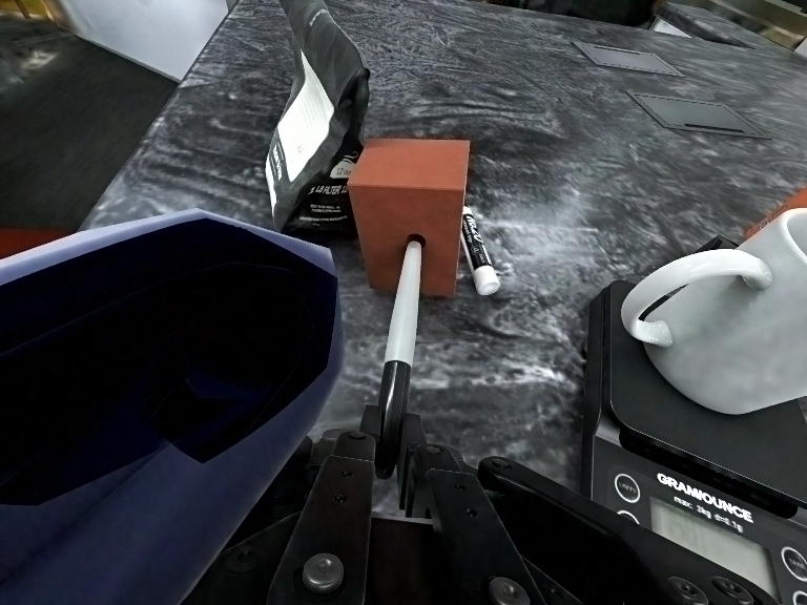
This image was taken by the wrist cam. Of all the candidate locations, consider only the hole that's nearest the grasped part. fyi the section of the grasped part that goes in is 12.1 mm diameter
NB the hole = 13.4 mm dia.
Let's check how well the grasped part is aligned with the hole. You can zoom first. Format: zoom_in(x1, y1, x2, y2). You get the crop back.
zoom_in(360, 190, 470, 300)
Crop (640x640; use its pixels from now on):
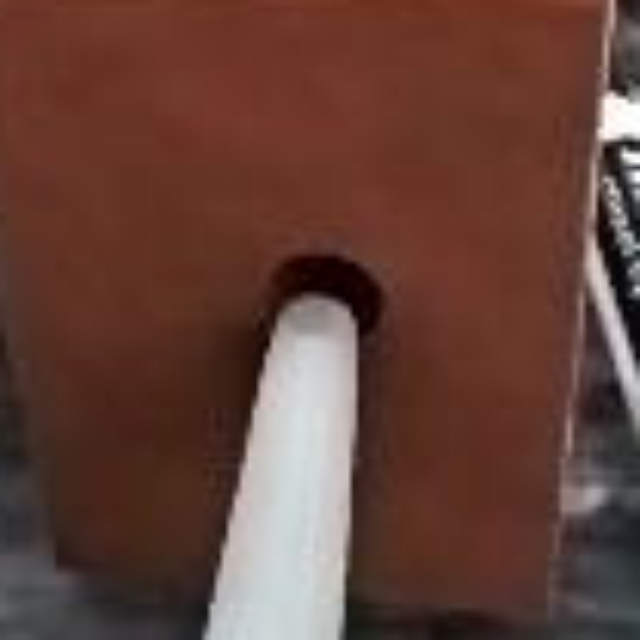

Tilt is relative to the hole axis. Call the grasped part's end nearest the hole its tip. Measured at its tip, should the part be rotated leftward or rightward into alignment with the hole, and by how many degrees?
Rightward, 3.6°

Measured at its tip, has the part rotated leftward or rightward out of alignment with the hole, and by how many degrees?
Leftward, 3.6°
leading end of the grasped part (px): (319, 312)
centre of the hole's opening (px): (324, 300)
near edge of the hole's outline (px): (335, 255)
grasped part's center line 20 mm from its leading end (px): (300, 441)
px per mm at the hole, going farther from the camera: 6.7
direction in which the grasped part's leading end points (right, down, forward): [0.12, -0.79, 0.60]
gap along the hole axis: 0 mm
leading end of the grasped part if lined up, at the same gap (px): (324, 301)
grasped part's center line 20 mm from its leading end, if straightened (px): (288, 440)
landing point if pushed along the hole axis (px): (319, 310)
